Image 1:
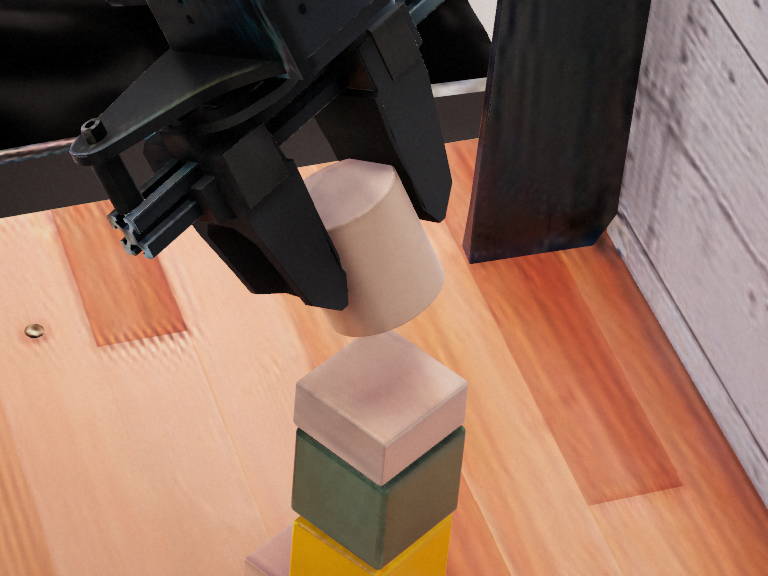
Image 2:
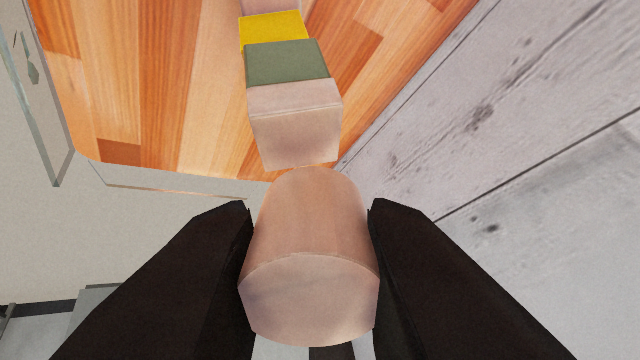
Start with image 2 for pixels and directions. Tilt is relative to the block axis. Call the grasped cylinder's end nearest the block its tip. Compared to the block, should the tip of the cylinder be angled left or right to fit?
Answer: Left.
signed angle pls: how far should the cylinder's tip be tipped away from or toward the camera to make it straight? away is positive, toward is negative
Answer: -27.1°
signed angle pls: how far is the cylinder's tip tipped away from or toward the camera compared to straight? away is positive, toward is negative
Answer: +27.1°
